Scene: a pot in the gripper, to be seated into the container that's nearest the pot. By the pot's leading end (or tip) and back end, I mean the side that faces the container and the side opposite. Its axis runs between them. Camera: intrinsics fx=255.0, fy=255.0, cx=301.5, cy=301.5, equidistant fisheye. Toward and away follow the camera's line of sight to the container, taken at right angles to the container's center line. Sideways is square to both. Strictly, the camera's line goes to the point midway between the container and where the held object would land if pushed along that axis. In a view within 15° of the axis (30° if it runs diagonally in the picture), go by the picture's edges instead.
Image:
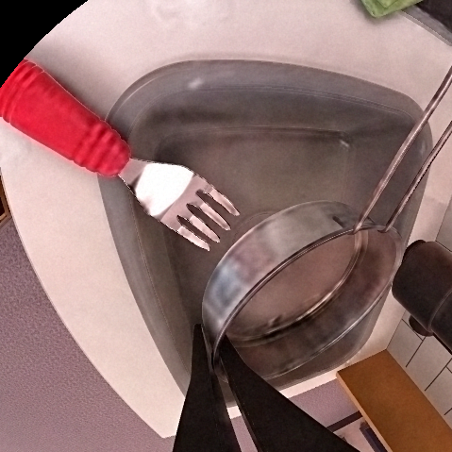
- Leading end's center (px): [289, 281]
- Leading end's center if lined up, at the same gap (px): [311, 307]

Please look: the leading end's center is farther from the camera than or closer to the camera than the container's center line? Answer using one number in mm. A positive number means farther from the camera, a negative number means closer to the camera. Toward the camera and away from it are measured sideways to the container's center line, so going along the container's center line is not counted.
-28

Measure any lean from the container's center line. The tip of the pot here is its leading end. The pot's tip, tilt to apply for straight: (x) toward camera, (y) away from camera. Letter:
y

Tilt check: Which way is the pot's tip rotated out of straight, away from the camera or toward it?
The tip is rotated 13.5° toward the camera.
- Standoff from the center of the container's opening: 16 mm
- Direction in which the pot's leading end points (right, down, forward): [-0.54, -0.72, 0.44]
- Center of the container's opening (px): [299, 291]
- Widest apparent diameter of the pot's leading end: 184 px
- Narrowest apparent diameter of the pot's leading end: 103 px
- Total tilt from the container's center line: 13.6°
